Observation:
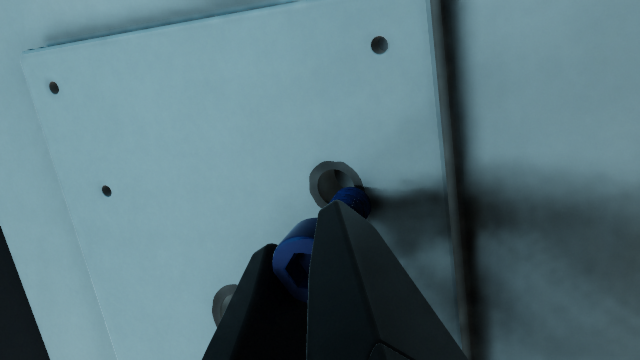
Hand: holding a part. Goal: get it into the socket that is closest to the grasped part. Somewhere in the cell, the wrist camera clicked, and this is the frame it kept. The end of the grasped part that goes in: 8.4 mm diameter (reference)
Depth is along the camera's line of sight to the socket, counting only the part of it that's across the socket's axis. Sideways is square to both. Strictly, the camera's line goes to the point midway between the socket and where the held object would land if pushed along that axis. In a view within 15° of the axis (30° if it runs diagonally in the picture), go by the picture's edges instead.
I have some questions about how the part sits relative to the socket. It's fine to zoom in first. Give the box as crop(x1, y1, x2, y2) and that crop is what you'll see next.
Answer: crop(300, 130, 440, 270)
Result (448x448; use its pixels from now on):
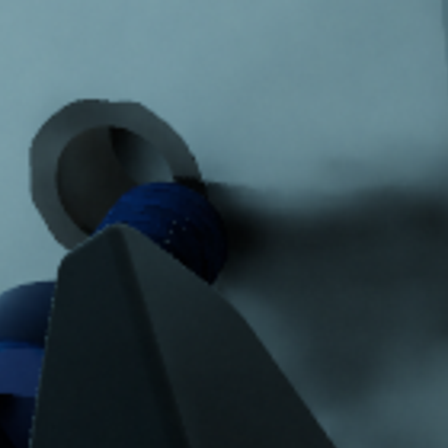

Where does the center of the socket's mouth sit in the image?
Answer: [115, 187]

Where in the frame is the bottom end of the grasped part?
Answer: [168, 236]

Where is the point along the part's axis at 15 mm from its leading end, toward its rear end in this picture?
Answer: [97, 333]

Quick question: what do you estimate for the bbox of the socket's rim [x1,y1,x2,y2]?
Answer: [55, 125, 175, 247]

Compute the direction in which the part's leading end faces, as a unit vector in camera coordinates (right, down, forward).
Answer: [0.33, -0.34, 0.88]

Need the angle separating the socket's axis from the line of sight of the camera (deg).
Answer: 31

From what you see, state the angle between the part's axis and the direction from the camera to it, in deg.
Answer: 28

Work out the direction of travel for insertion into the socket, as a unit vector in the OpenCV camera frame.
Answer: [0.40, -0.34, 0.85]

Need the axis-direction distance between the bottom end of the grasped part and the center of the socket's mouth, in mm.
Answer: 2.0

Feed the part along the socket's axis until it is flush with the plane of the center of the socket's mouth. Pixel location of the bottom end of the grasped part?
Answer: [178, 225]

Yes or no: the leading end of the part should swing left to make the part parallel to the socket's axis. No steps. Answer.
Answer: no

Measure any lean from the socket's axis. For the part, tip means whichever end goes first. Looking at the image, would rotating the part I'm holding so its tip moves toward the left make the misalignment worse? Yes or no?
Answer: Yes

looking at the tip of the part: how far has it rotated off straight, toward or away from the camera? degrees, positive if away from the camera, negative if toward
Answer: +3°

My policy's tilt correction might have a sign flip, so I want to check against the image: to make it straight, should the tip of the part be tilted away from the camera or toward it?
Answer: The tip should be tilted toward the camera.

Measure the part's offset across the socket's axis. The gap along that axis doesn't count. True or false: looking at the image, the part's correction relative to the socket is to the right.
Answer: False
